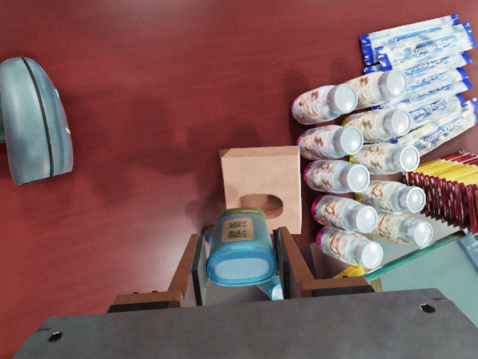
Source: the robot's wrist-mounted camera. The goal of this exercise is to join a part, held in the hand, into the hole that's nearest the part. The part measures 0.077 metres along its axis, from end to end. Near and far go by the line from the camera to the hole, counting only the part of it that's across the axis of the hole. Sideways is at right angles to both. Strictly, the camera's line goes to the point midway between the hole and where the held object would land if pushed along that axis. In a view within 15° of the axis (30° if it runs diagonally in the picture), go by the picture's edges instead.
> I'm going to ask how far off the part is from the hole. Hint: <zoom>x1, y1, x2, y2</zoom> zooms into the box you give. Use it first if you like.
<zoom>160, 170, 300, 310</zoom>
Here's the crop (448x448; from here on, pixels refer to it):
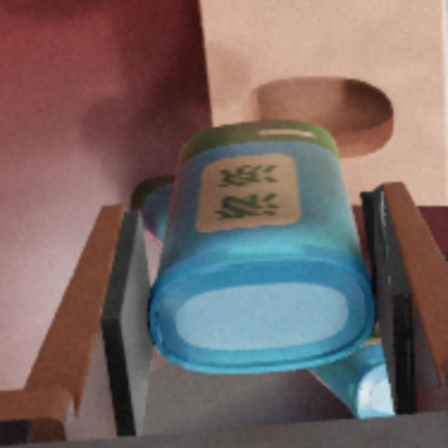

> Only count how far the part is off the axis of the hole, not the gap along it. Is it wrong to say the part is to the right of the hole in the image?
Yes

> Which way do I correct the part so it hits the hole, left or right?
right

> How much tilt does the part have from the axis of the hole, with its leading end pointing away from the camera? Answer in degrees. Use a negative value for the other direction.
+8

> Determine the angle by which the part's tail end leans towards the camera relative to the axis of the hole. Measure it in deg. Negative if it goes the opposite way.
+8

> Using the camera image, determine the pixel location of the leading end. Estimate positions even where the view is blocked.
(258, 161)

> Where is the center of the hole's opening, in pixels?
(317, 118)

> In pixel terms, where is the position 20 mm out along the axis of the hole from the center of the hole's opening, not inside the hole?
(306, 147)

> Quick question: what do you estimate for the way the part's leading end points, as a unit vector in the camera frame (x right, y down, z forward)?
[0.00, -0.23, 0.97]

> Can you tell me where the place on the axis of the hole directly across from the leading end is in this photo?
(295, 176)

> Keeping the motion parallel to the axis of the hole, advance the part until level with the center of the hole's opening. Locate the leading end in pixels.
(285, 105)
